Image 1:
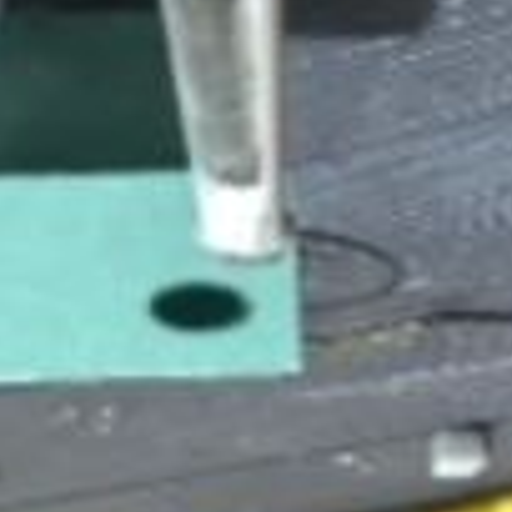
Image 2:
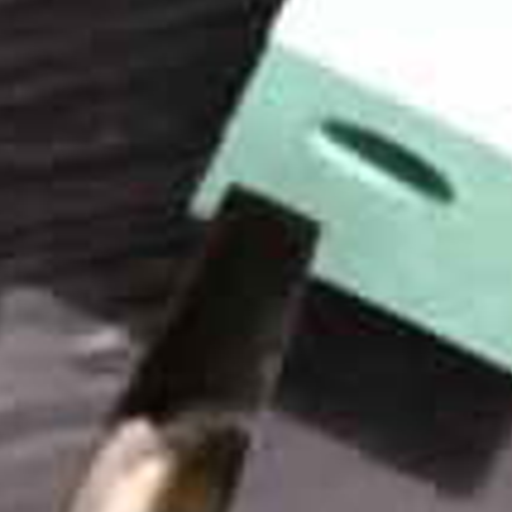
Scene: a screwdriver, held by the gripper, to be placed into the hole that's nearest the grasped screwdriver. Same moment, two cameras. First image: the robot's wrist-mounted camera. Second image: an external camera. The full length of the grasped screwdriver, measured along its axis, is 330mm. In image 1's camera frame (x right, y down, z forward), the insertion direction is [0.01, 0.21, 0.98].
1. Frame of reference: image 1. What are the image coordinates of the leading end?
(248, 260)
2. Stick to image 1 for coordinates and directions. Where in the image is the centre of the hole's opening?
(201, 307)
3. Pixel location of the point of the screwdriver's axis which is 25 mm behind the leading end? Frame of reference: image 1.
(244, 227)
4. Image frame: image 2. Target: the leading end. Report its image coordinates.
(276, 204)
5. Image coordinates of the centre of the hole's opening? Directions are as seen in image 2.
(379, 162)
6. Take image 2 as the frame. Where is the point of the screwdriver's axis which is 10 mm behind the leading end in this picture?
(221, 340)
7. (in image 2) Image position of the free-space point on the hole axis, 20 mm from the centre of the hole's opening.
(260, 410)
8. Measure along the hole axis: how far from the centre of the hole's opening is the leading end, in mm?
3 mm
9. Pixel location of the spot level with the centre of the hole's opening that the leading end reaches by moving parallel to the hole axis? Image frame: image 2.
(294, 168)
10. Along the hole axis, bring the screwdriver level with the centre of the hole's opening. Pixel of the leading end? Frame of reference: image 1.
(246, 260)
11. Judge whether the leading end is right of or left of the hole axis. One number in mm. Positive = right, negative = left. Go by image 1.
4
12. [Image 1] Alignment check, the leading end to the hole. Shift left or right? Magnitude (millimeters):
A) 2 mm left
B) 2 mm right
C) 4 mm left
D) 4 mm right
C
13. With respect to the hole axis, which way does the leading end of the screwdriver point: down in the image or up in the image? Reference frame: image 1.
Down
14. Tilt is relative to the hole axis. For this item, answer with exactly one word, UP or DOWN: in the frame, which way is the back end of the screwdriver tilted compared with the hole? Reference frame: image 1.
UP
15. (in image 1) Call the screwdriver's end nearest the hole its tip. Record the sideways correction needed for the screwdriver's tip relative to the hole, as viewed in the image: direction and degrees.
Left, 3°
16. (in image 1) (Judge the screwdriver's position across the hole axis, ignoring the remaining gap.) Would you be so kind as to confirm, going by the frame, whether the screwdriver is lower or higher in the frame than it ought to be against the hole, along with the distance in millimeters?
Higher, 4 mm
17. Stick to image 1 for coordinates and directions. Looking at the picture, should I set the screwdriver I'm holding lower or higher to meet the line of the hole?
lower
